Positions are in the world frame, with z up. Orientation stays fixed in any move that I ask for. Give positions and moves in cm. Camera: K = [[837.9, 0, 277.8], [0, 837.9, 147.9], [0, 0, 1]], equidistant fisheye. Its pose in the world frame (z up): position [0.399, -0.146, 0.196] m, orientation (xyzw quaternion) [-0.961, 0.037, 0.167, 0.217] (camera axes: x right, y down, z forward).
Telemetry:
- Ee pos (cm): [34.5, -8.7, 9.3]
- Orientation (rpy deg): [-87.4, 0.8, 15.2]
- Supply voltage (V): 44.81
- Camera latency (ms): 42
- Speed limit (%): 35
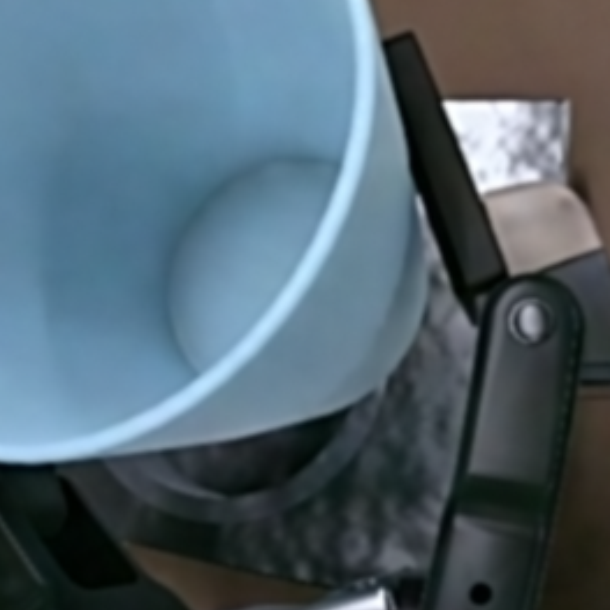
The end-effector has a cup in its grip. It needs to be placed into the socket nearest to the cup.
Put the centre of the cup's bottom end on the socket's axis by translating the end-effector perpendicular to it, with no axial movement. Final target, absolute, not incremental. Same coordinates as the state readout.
[32.5, -9.8, 9.3]
